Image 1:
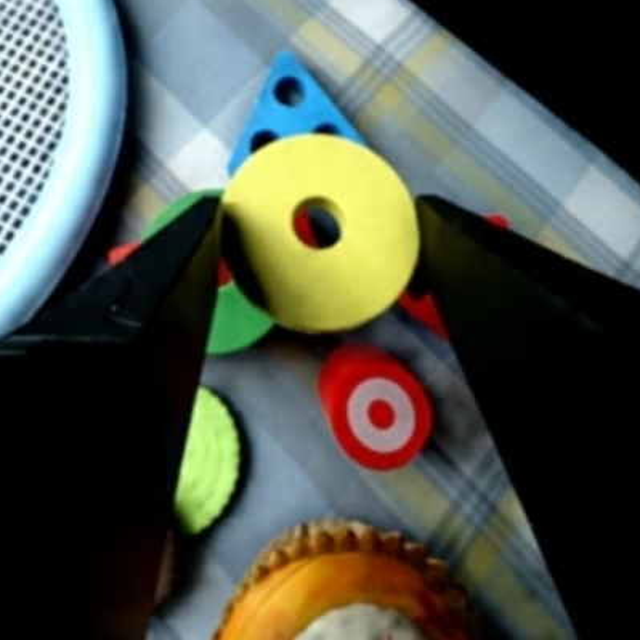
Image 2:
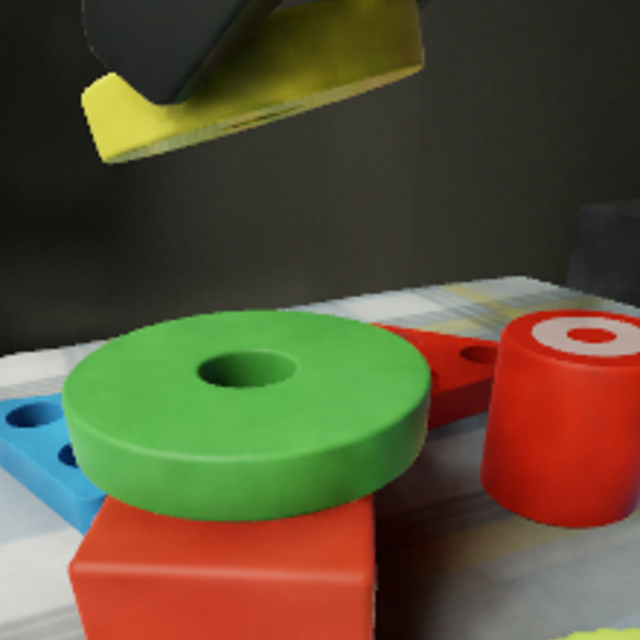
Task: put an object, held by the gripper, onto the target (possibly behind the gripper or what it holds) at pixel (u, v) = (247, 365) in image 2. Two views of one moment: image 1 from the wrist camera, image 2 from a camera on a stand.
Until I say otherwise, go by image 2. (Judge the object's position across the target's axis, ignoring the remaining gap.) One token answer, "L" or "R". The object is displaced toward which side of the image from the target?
R

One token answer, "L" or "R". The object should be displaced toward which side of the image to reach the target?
L

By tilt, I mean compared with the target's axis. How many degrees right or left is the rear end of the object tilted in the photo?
13° left.

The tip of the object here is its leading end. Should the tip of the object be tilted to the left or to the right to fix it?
The tip should be tilted to the left.

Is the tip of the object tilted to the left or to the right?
The tip is tilted to the right.

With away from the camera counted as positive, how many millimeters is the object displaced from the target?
27 mm

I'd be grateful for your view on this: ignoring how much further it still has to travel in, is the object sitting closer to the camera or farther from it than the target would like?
farther

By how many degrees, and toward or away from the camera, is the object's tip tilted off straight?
6 degrees, toward the camera.

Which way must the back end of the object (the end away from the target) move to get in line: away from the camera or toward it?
Toward it

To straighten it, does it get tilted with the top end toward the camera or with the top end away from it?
Top toward
